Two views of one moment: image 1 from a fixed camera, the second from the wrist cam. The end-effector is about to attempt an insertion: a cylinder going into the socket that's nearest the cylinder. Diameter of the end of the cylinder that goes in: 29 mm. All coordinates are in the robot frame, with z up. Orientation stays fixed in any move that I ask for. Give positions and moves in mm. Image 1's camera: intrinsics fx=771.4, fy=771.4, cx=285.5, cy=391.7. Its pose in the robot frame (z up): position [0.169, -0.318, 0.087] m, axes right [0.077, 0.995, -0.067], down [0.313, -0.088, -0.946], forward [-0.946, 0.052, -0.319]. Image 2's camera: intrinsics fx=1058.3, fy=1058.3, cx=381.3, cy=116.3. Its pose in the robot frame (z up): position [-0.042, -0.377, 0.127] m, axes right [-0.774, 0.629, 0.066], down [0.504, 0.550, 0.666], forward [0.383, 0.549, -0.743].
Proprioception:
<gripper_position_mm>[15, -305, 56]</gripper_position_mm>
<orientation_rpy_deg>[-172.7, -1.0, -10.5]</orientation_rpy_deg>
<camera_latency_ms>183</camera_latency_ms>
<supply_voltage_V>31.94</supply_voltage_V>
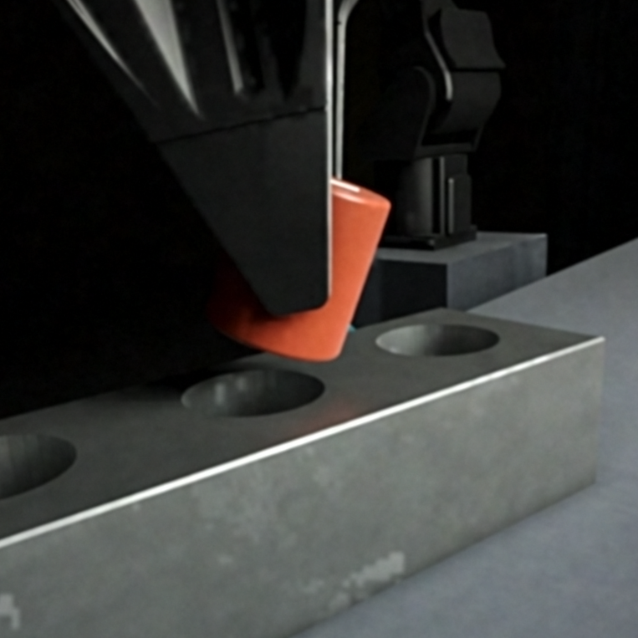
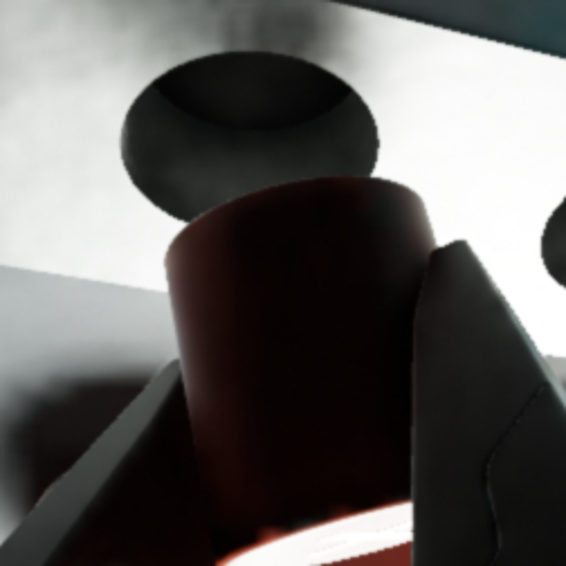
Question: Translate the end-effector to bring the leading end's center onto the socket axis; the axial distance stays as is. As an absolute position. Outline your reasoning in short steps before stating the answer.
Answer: Now at [15, -305, 56]
Move by [3, -5, 0]
x: 15 + 3 = 18
y: -305 - 5 = -310
z: 56 + 0 = 56
=> [18, -310, 56]
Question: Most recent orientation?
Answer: [-172.7, -1.0, -10.5]
